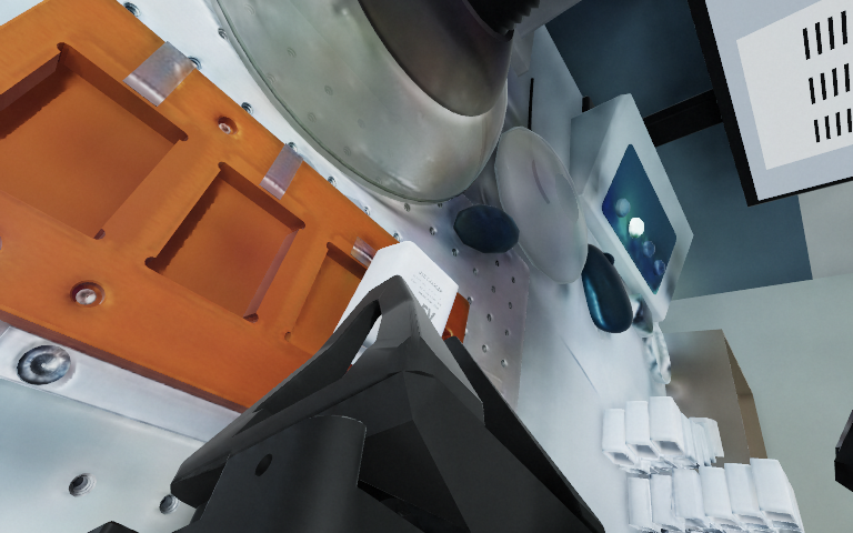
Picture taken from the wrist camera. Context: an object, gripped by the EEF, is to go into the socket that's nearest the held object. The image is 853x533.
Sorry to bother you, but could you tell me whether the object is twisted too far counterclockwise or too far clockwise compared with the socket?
Clockwise

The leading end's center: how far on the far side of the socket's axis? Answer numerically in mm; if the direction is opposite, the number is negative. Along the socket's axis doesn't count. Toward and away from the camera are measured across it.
+6.6

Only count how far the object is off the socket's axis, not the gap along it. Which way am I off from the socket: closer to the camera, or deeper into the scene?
Deeper into the scene.

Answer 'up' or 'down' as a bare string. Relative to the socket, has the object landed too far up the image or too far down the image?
down

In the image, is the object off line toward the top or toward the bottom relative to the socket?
Toward the bottom

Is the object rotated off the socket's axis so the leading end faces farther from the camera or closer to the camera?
Farther

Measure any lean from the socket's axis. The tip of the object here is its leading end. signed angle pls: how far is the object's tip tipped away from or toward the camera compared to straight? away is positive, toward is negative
+6°

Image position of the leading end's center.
(380, 316)

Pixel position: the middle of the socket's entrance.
(343, 309)

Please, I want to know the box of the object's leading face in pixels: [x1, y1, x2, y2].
[324, 249, 425, 386]

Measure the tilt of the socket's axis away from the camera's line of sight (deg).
38 degrees

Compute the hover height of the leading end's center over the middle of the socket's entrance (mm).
14.5 mm

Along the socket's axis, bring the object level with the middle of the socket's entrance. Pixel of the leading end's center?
(358, 321)
